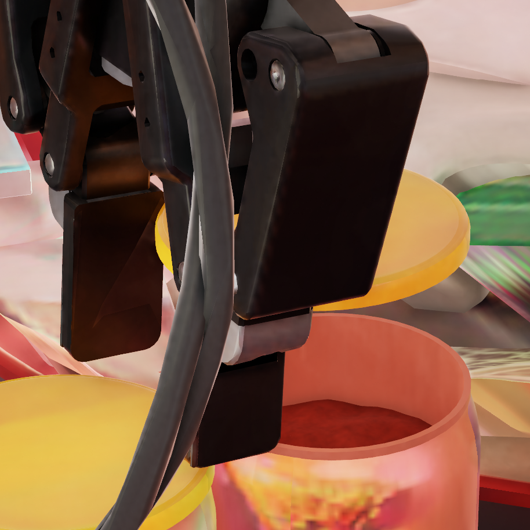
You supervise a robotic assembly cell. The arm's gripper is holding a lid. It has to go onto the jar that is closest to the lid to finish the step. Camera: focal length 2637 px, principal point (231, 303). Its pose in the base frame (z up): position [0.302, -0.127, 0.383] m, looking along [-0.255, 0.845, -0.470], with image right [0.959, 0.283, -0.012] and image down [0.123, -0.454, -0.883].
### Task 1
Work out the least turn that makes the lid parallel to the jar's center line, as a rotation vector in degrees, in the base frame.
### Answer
[0, 0, 0]

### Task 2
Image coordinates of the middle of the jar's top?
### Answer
(330, 379)

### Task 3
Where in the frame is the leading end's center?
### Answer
(312, 238)

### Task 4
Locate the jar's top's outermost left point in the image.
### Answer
(188, 378)

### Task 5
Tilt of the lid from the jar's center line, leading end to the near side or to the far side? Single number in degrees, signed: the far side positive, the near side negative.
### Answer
-0.5

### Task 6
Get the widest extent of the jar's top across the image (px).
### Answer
282

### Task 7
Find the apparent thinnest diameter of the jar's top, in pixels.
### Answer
139

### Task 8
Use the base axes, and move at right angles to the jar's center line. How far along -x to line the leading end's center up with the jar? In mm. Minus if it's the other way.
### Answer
-3.2

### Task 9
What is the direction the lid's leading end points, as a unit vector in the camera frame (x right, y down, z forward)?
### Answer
[0.02, 0.89, 0.46]

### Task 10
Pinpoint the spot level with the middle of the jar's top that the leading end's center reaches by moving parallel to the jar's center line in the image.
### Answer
(312, 385)

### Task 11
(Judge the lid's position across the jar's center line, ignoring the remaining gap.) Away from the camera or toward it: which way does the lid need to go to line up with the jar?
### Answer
away

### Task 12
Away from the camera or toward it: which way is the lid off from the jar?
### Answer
toward

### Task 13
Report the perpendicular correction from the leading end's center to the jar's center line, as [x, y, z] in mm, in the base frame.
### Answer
[3.2, 3.7, 0.0]

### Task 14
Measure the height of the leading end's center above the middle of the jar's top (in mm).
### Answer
35.9
